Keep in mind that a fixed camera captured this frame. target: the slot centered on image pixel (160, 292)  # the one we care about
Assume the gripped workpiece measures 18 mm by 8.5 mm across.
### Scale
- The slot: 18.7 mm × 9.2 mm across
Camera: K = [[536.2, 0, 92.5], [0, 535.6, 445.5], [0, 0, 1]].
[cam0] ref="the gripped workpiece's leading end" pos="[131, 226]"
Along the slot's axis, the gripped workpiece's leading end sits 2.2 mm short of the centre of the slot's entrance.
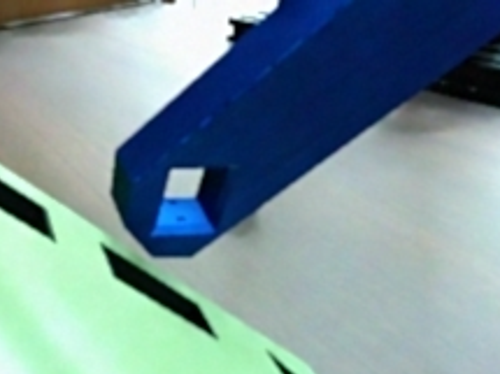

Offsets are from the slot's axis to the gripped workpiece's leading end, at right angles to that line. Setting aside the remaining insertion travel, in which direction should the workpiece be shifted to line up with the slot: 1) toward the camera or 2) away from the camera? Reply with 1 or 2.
1
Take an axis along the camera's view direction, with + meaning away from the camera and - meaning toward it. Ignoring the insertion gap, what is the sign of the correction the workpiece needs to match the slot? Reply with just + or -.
-
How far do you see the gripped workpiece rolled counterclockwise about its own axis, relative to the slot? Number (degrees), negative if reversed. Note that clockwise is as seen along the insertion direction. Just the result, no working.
+10
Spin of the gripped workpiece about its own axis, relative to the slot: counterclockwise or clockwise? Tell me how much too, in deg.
counterclockwise, 10 degrees
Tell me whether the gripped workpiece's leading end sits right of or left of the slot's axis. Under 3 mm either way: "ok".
left
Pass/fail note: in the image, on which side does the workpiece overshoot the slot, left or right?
Left
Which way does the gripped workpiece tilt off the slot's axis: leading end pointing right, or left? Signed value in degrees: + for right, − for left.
-15
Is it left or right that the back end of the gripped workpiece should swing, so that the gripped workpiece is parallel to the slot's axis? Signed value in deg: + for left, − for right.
+15
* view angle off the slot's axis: 75 degrees
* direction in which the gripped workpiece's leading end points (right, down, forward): [-0.77, 0.47, 0.42]
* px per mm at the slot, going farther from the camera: 1.9
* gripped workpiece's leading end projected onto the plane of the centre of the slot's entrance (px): [122, 238]
